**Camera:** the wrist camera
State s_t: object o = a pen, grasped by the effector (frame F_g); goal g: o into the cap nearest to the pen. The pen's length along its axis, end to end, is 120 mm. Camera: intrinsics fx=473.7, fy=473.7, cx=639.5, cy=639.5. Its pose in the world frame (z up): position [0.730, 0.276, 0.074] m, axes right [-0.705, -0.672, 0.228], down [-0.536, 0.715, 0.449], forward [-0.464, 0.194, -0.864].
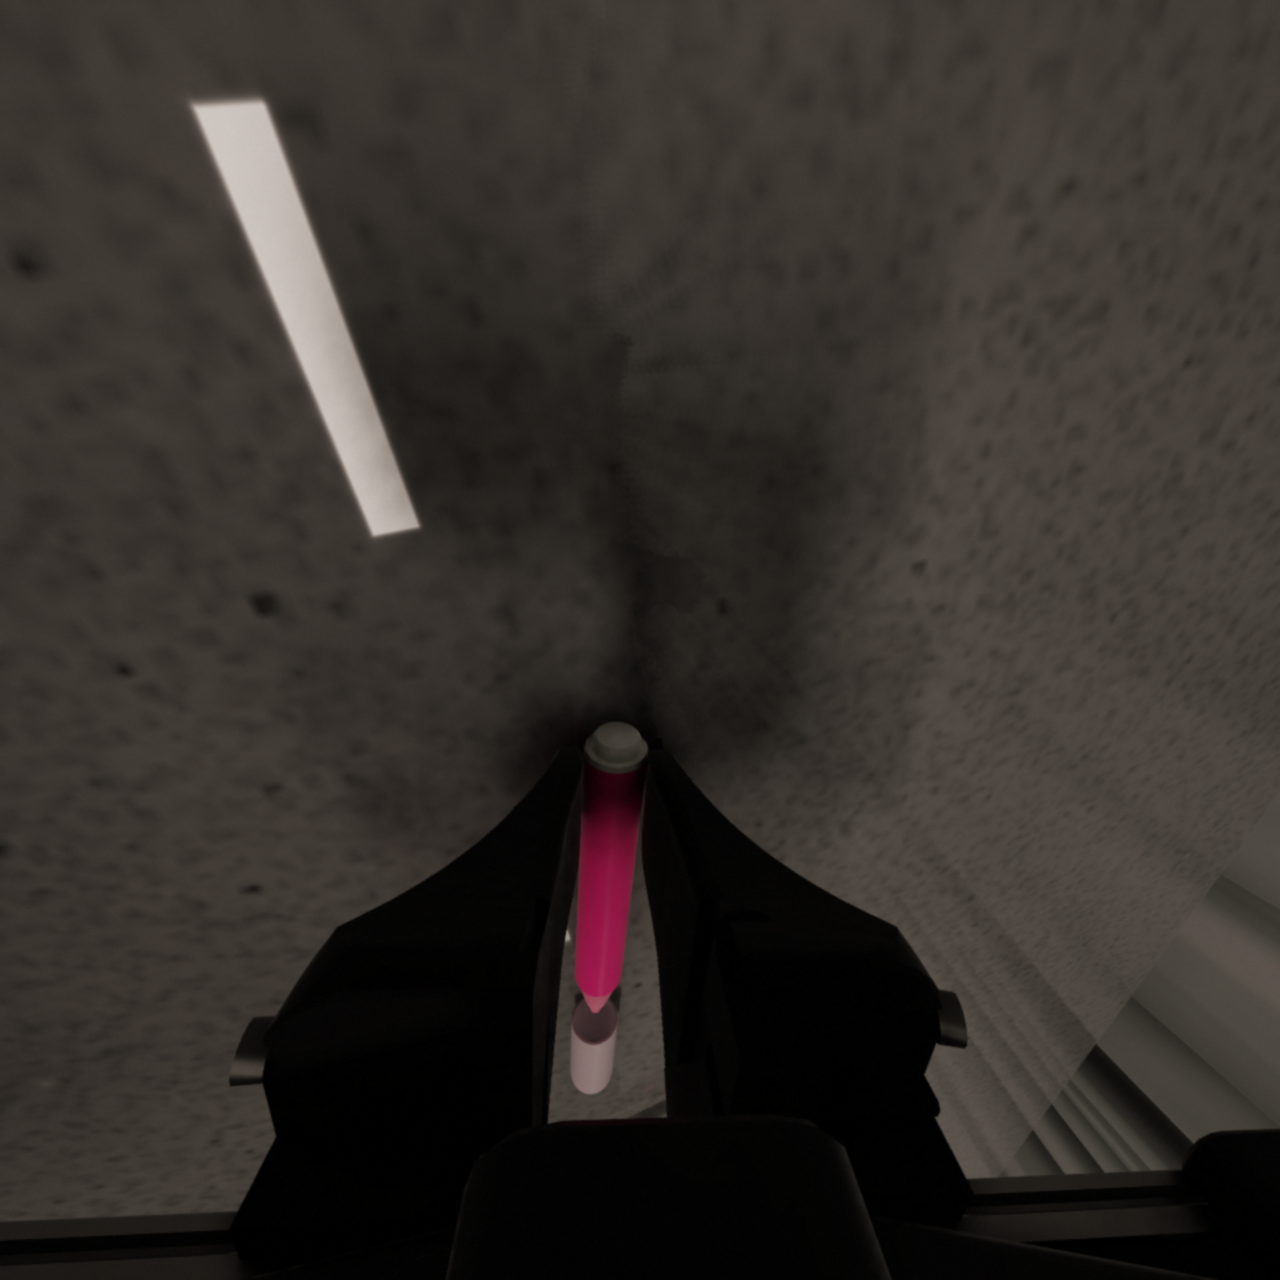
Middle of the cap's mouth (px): (594, 1017)
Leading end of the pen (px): (595, 1008)
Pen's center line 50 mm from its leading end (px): (602, 918)
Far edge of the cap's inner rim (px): (596, 994)
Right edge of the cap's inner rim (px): (615, 1018)
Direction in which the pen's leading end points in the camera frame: [-0.09, 0.89, 0.44]
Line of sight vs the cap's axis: 25 degrees
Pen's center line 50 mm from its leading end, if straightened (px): (601, 918)
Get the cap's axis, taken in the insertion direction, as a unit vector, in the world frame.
[-0.63, 0.78, 0.00]
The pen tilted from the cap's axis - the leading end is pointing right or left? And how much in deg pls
0 degrees
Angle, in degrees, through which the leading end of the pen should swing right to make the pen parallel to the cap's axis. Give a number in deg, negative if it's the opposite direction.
0
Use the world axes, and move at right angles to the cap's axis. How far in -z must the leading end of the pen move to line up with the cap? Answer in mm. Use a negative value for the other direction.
-2
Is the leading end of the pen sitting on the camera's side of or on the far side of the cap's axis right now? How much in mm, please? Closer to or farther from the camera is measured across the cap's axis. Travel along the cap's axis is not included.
Far side, 2 mm
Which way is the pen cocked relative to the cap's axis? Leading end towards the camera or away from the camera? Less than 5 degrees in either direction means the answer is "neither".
neither
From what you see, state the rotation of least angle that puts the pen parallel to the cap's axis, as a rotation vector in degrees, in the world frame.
[0, 0, 0]
